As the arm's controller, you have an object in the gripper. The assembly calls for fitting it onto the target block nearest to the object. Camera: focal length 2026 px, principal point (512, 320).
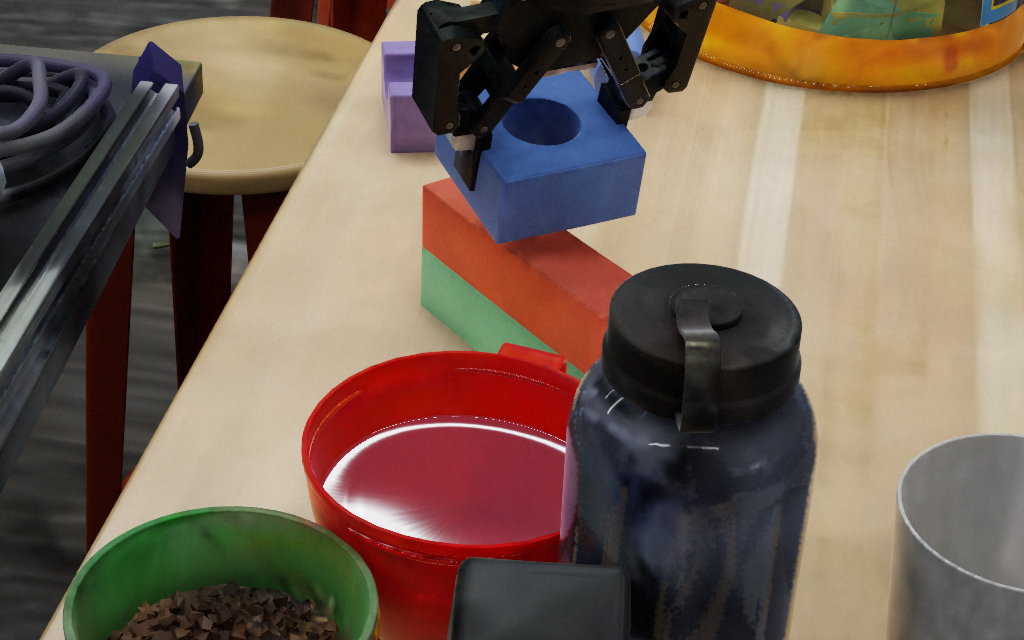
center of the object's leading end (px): (533, 184)
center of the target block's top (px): (536, 237)
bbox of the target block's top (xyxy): [420, 165, 662, 319]
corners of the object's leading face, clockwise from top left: (432, 153), (568, 127), (637, 215), (496, 246)
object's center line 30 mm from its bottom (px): (540, 135)
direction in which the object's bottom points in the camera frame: [-0.10, 0.75, 0.65]
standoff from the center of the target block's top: 27.7 mm
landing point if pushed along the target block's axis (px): (531, 232)
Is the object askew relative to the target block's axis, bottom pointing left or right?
left
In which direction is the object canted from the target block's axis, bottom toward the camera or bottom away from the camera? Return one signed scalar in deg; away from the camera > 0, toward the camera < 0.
8
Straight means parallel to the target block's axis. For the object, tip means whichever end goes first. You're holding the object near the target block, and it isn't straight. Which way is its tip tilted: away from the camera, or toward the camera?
away
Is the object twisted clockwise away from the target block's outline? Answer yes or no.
Yes
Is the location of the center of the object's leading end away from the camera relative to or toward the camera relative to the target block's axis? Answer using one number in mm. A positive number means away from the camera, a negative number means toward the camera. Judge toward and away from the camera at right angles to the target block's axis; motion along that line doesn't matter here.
4.5
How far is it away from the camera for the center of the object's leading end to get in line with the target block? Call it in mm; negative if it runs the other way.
-4.5
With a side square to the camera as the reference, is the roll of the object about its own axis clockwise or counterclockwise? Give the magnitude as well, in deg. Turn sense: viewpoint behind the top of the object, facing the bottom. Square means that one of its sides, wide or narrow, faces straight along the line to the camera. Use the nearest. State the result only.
counterclockwise, 30 degrees
